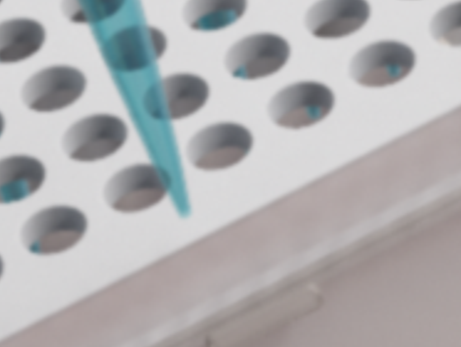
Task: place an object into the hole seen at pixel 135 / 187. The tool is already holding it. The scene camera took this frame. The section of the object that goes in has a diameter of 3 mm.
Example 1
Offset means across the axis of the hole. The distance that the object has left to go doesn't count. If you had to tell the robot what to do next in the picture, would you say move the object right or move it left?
I'd say move it left.

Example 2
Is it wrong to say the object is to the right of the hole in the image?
No

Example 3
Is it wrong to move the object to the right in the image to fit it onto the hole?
Yes

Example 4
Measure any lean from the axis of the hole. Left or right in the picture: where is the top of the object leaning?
Left

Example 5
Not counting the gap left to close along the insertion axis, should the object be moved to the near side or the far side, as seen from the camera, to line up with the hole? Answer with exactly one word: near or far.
far

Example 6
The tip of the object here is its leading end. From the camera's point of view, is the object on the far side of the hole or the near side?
The near side

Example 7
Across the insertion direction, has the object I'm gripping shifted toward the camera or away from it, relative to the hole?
It has shifted toward the camera.

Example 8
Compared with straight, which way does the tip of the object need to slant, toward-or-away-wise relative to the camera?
Toward the camera

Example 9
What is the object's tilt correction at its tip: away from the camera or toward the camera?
The tip needs 4.7° toward the camera.
